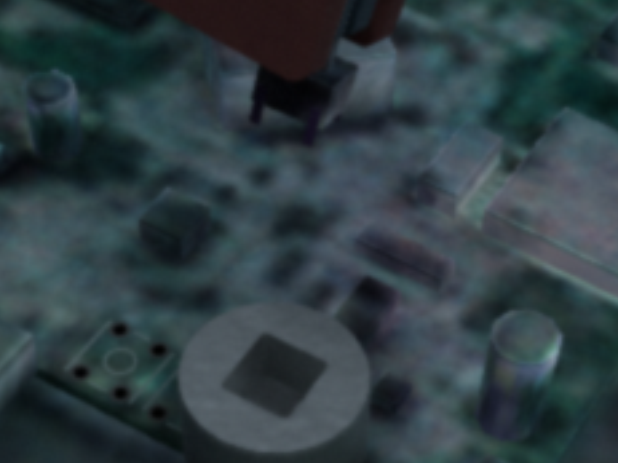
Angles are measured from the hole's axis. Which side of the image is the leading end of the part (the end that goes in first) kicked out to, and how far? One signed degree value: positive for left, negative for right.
14°

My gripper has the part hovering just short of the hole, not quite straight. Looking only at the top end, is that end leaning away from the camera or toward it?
Away from the camera.

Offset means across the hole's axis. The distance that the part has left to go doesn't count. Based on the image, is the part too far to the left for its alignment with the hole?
No

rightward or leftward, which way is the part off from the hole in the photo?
rightward

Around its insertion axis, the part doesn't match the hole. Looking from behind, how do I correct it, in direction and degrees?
Clockwise by 8°

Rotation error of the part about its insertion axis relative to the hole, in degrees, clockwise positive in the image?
-8

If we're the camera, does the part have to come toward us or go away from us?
toward us

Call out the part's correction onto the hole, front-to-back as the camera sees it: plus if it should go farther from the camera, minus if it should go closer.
-6.2 mm

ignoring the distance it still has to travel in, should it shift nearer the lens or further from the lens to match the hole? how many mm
nearer the lens, 6.2 mm
